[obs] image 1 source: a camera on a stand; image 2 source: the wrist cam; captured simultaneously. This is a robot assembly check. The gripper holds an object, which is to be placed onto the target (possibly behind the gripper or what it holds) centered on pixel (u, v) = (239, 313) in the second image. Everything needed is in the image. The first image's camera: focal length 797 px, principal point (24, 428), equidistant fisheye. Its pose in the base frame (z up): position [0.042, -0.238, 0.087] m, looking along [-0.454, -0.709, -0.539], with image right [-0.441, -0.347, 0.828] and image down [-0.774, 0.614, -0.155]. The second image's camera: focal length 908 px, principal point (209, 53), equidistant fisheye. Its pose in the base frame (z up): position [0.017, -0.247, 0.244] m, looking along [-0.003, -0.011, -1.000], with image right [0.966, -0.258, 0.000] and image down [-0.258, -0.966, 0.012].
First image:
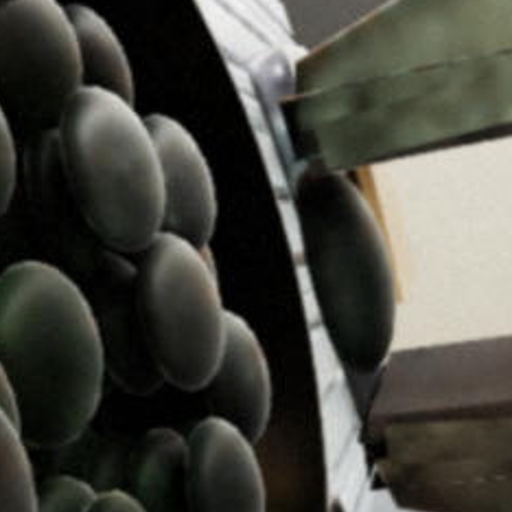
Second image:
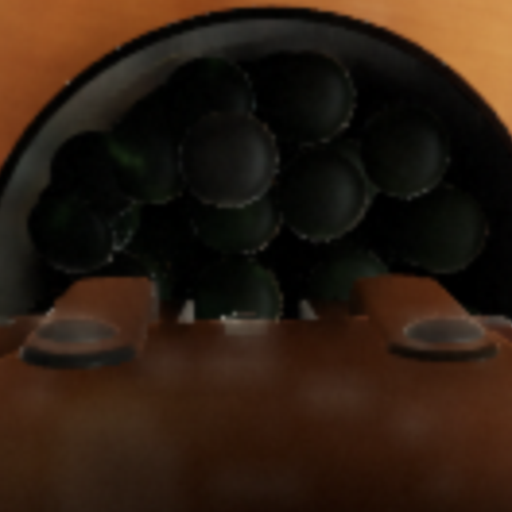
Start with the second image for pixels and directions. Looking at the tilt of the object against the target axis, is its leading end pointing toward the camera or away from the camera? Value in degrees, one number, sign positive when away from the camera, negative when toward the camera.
0
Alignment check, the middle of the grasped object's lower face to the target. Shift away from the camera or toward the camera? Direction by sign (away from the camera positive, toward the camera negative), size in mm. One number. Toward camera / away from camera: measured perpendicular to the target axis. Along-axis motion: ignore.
-1.7
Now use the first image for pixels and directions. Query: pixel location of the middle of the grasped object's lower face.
(324, 273)
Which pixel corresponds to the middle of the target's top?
(81, 337)
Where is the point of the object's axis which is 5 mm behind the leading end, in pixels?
(372, 262)
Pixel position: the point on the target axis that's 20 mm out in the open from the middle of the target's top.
(254, 296)
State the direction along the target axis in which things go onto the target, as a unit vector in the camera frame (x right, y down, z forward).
[-0.83, 0.16, 0.54]
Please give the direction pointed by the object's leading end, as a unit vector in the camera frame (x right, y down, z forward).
[-0.83, 0.17, 0.54]
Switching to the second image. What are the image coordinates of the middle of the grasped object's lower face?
(245, 361)
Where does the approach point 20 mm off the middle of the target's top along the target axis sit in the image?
(242, 341)
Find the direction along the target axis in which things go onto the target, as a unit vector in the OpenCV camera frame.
[0.00, -0.01, 1.00]
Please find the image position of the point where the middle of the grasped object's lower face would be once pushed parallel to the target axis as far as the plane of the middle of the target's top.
(240, 320)
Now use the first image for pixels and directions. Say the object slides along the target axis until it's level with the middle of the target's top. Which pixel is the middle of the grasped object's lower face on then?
(85, 330)
